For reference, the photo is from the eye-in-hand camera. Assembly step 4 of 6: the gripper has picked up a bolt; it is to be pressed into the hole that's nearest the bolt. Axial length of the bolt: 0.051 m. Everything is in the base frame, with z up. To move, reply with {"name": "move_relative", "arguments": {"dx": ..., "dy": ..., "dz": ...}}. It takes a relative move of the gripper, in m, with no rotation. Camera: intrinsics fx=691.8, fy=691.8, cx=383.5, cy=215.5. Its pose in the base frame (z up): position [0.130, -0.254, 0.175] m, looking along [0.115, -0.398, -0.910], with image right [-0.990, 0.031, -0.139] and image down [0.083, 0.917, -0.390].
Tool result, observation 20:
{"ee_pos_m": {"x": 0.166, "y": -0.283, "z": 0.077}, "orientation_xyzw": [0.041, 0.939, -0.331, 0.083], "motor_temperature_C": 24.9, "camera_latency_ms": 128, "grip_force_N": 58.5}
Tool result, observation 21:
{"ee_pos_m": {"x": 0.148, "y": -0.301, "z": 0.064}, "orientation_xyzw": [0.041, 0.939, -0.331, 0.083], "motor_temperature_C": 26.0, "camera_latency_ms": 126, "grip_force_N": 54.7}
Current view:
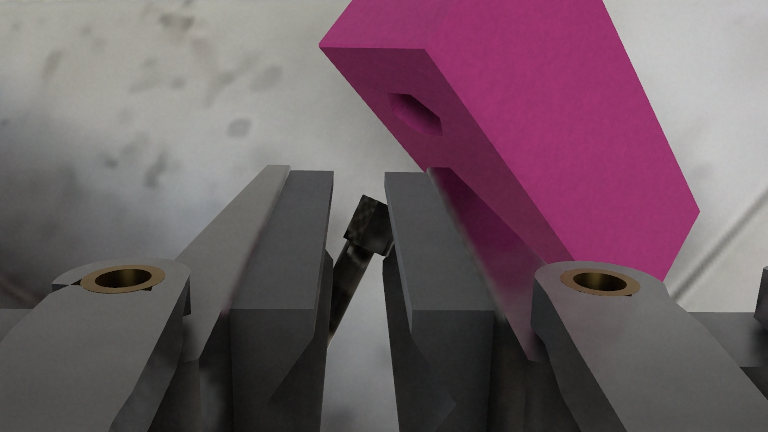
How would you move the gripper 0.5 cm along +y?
{"name": "move_relative", "arguments": {"dx": 0.000, "dy": 0.005, "dz": 0.000}}
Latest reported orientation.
[0.041, 0.939, -0.331, 0.083]
